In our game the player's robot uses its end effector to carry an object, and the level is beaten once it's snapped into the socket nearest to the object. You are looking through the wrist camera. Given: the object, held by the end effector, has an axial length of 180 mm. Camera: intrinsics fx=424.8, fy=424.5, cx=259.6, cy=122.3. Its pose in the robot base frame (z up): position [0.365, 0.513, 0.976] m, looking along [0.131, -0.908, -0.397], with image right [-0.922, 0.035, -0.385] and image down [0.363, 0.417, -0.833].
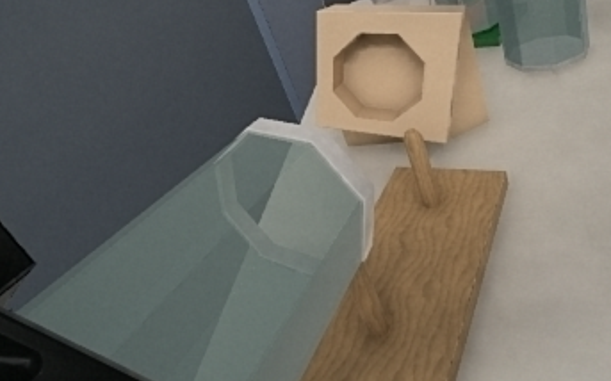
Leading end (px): (295, 194)
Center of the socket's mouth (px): (376, 78)
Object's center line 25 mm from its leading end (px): (269, 224)
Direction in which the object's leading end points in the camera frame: [0.52, -0.41, 0.75]
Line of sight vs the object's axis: 45°
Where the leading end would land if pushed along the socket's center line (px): (382, 84)
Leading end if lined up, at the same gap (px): (283, 183)

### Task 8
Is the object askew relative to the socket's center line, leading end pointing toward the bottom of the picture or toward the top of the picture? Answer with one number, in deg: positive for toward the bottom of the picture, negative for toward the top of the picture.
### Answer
-6

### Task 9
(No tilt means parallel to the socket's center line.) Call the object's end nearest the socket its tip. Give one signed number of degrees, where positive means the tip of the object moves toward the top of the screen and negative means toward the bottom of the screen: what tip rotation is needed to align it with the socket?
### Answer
-6

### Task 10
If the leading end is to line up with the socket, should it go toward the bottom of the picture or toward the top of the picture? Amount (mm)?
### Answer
4.7 mm up

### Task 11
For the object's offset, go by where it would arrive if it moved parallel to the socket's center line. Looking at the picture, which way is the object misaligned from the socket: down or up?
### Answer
Down

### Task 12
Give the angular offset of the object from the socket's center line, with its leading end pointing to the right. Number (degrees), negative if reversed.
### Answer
5

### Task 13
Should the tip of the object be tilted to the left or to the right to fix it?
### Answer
The tip should be tilted to the left.

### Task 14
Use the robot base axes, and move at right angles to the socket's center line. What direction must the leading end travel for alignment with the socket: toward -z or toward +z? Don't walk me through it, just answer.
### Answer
+z

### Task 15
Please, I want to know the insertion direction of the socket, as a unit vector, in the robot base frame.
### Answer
[-0.43, -0.88, -0.22]

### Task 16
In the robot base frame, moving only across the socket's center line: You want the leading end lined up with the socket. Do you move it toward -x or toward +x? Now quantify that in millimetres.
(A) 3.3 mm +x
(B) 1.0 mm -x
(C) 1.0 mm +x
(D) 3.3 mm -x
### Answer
A

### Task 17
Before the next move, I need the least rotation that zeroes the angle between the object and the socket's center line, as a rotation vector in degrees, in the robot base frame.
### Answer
[3, -3, 6]
